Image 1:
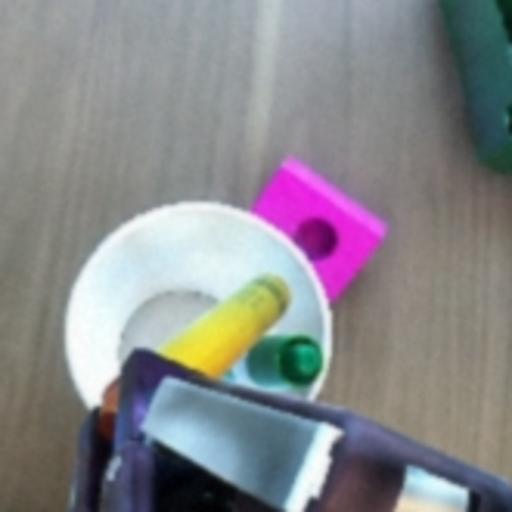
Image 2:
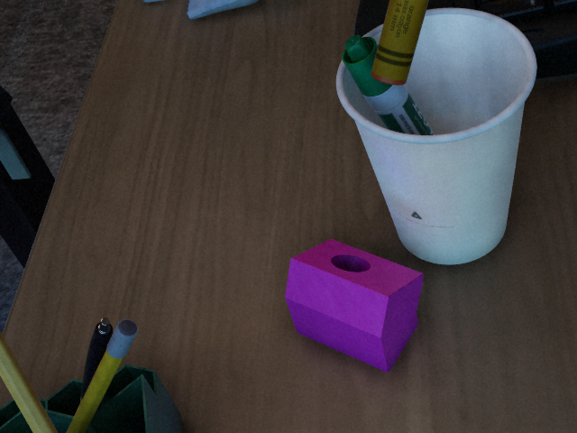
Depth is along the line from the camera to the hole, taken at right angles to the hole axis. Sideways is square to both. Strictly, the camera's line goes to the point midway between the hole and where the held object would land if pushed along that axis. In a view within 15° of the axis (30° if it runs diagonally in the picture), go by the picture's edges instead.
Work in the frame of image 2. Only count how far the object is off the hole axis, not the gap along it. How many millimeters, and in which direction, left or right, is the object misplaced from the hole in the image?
2 mm, right
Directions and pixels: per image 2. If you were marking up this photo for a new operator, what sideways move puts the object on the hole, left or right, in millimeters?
Left, 2 mm
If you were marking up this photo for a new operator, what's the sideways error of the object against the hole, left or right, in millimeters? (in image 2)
Right, 2 mm
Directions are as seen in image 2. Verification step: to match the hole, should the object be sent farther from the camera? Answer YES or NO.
YES
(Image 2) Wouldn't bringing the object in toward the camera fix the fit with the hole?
No
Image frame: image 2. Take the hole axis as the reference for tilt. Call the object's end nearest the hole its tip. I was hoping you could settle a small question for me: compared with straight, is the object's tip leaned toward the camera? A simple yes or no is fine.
No
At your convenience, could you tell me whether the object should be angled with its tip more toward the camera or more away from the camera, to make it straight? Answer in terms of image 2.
Toward
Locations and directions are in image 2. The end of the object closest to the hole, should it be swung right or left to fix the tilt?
It should be swung right.
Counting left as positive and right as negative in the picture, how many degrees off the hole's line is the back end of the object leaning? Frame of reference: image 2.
-5°
